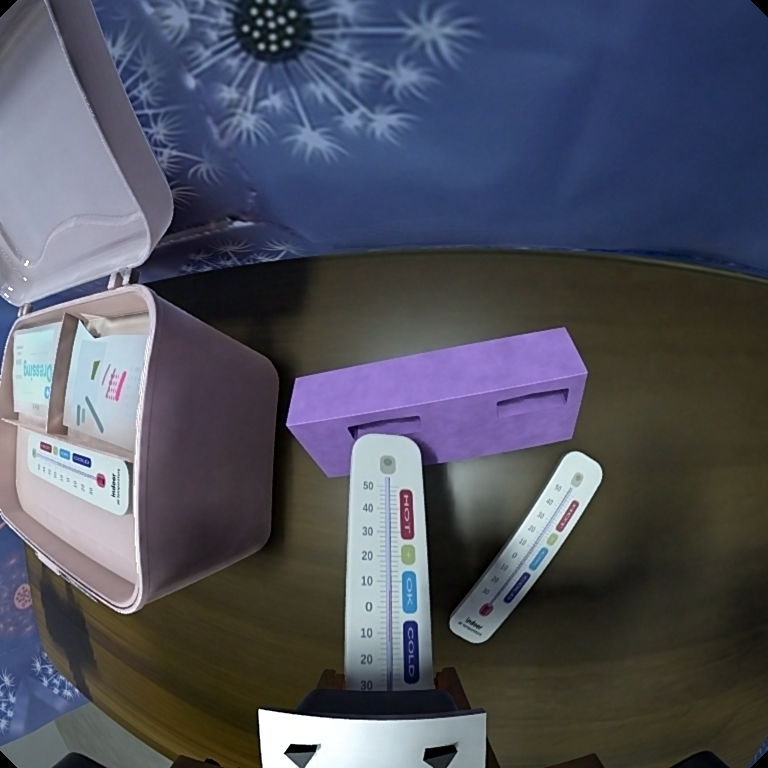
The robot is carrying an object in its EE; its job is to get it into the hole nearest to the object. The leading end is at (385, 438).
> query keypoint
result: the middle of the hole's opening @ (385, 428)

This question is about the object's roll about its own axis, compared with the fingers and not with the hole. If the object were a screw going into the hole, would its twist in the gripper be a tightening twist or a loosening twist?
It would be a tightening twist of 11 degrees.
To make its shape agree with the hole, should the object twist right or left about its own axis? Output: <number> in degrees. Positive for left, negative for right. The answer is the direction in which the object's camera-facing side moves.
24
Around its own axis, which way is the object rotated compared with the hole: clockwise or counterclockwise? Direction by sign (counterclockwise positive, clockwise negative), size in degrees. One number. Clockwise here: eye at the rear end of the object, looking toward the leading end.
-24
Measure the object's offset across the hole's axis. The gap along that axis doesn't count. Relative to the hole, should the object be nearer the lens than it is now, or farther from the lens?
Farther
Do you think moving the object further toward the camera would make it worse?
Yes
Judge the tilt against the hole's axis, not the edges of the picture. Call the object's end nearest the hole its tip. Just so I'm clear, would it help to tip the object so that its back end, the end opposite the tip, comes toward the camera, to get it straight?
Yes
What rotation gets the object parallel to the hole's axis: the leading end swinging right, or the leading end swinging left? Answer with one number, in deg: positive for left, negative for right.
0
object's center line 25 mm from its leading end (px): (386, 487)
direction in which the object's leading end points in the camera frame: [-0.01, -0.76, 0.65]
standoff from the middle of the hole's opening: 0.0082 m
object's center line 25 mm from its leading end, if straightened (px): (386, 486)
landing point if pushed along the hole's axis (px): (385, 424)
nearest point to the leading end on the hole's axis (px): (385, 442)
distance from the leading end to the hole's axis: 0.0035 m
